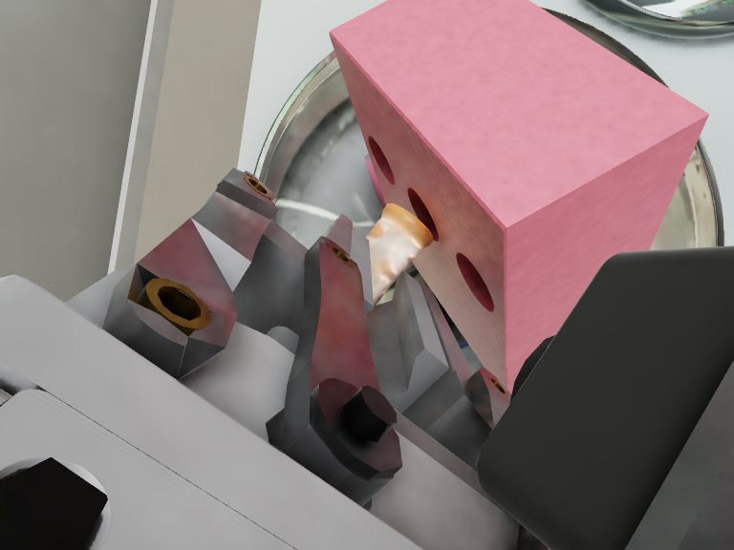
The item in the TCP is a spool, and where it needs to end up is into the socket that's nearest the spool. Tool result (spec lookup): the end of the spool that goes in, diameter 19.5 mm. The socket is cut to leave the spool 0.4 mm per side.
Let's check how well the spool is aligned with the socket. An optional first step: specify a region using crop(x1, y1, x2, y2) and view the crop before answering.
crop(320, 150, 470, 300)
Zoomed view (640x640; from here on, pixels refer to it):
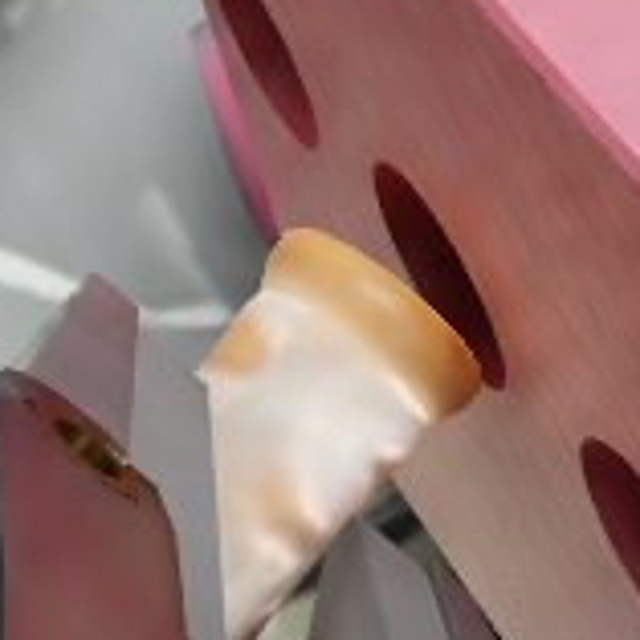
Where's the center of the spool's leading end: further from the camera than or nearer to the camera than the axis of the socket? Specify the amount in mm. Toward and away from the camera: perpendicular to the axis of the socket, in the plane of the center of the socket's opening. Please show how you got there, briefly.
Leading end at (387, 306), socket at (438, 277)
Gap along the axis ≈ 4.6 mm
Pushed straight in, it lands at (438, 278)
Its miss has a component of 0.4 px further from the camera
Scale that way ≈ 2.64 px/mm
Offset = 0.4 / 2.64 = 0.2 mm
Final answer: Further, 0.2 mm
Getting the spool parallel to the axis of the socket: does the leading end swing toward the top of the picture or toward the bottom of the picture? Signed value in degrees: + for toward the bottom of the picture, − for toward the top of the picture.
21
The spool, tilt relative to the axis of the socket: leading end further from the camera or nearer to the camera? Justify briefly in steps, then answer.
If it were straight, the spool would be seen about 80° from end-on
It's seen about 77° from end-on
Its rear end leans 80 - 77 = 3° nearer to the camera, so its leading end points further from the camera
Final answer: Further
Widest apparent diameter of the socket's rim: 260 px
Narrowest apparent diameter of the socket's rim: 54 px
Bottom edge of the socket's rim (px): (500, 391)
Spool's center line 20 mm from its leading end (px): (226, 503)
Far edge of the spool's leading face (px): (364, 321)
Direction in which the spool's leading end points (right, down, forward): [0.63, -0.77, 0.08]
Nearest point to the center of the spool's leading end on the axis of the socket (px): (387, 305)
